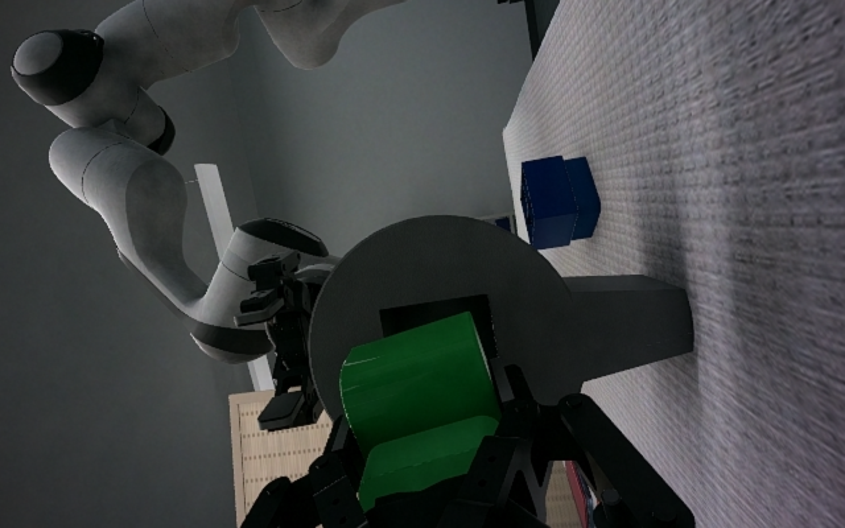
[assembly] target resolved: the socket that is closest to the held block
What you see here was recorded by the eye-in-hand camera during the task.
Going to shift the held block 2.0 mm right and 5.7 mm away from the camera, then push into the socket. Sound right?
No. That move goes the wrong way. Swing the held block's rear end 5 degrees left and 2 degrees towards the camera, pivoting on its leading end. Roll it 9 degrees clockwise, as seen from its rear end. Shift the held block 2.0 mm right and 5.7 mm towards the camera. Then slide it straight in.

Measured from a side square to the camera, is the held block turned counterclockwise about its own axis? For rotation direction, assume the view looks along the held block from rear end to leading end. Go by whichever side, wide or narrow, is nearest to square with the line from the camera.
yes

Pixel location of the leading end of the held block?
(429, 386)

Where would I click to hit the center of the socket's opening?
(441, 355)

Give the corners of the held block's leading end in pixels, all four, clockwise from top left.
(350, 348), (469, 310), (508, 424), (392, 456)

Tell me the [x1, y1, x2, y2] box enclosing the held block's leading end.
[350, 310, 508, 456]

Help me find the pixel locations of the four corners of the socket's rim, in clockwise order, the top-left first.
(378, 309), (487, 293), (505, 401), (397, 413)

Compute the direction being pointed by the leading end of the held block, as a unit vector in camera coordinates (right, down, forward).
[0.05, -0.17, 0.98]

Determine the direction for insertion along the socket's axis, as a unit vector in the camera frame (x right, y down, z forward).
[0.12, -0.11, 0.99]

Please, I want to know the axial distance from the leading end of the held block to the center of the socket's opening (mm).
33.7

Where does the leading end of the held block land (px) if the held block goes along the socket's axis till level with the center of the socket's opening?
(435, 363)

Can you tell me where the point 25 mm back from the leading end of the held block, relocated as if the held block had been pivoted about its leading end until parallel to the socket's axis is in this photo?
(423, 408)

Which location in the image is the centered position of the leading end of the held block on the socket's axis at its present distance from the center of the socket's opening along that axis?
(436, 377)
